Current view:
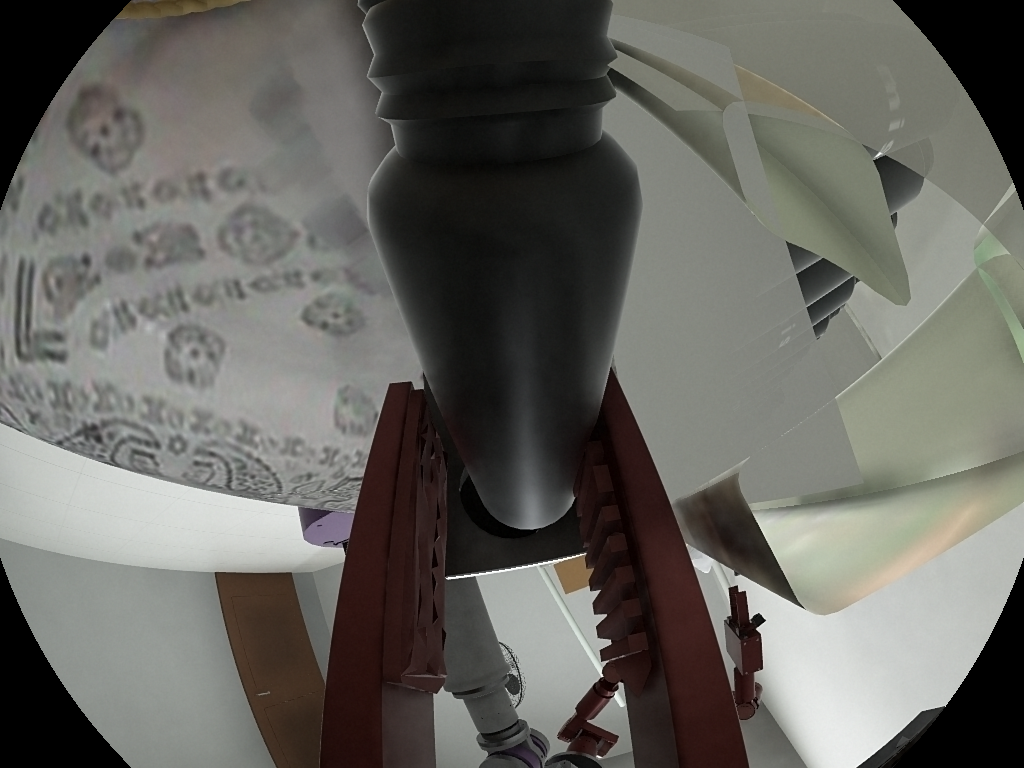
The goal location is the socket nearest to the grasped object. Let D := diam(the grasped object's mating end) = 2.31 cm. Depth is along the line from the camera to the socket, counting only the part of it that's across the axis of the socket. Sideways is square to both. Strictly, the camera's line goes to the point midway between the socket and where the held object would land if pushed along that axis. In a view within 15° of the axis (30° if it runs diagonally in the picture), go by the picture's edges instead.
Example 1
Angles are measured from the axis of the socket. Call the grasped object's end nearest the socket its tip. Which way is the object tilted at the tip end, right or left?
Right

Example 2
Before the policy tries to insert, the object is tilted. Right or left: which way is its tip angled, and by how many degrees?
Right, 12 degrees

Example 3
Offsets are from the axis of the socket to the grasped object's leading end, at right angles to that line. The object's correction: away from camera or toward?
Toward the camera.

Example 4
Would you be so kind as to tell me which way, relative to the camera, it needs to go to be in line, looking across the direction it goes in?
Toward the camera

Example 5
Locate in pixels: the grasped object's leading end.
(528, 483)

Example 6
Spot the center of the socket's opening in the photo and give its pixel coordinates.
(510, 488)

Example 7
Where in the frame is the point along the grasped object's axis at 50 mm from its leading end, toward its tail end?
(517, 338)

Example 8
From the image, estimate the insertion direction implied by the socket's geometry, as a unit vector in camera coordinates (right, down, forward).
[-0.14, 0.51, 0.85]

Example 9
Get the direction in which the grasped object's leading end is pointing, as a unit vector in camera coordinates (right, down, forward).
[0.06, 0.57, 0.82]

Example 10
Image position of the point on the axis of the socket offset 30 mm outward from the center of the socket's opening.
(534, 442)

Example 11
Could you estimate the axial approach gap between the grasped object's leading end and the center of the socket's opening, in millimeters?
4.5 mm

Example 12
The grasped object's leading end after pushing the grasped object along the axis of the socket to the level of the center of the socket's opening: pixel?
(525, 488)
